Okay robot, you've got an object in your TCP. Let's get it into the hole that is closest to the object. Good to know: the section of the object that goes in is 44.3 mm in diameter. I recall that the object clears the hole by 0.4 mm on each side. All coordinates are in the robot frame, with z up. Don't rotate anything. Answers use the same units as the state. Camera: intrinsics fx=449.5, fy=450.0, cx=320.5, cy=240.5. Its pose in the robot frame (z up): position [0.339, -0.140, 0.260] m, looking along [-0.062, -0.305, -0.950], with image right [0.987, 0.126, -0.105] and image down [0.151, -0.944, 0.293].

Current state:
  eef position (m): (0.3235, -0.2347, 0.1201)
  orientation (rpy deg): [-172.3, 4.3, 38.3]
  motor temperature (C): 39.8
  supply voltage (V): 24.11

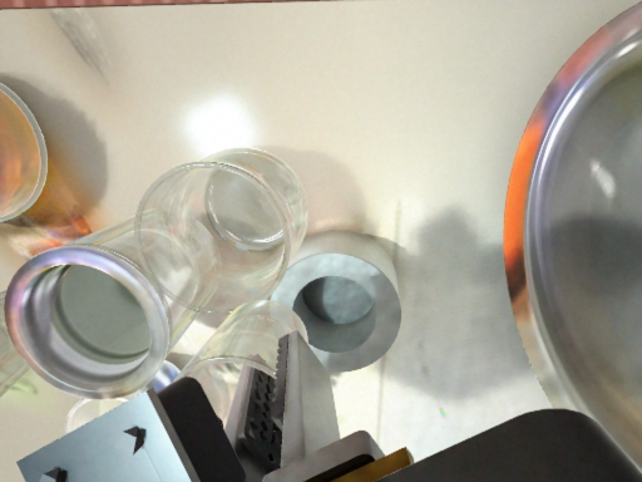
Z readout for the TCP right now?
0.1201
